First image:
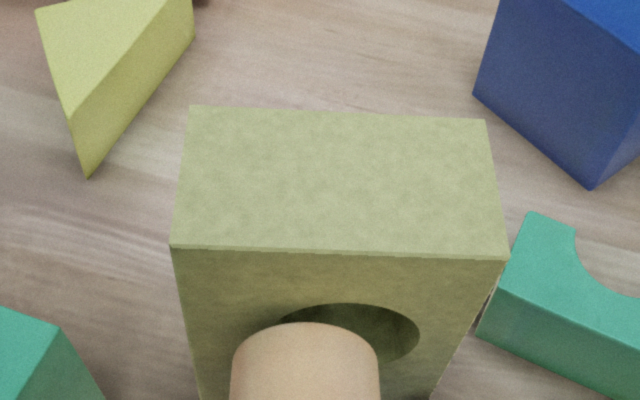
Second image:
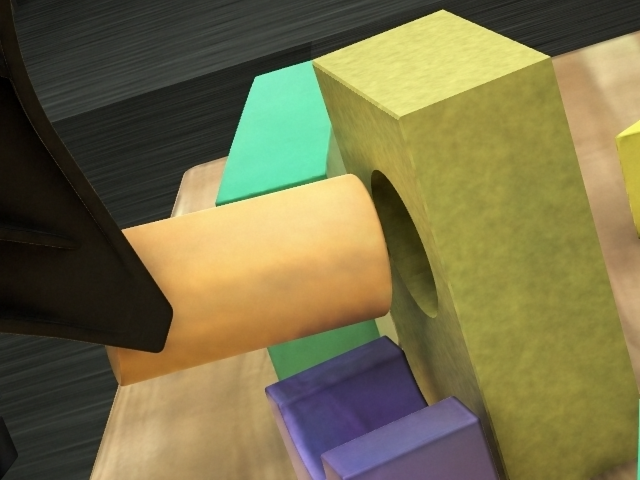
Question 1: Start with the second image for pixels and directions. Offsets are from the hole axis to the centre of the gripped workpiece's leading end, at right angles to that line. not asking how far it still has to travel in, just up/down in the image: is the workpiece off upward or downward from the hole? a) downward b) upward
b

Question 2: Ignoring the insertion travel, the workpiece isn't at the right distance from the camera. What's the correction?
Bring it closer to the camera.

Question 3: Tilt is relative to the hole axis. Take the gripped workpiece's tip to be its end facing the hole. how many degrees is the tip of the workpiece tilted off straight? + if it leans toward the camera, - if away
-3°

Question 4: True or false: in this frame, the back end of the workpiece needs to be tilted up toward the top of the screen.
False

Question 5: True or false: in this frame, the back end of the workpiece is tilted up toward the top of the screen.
True
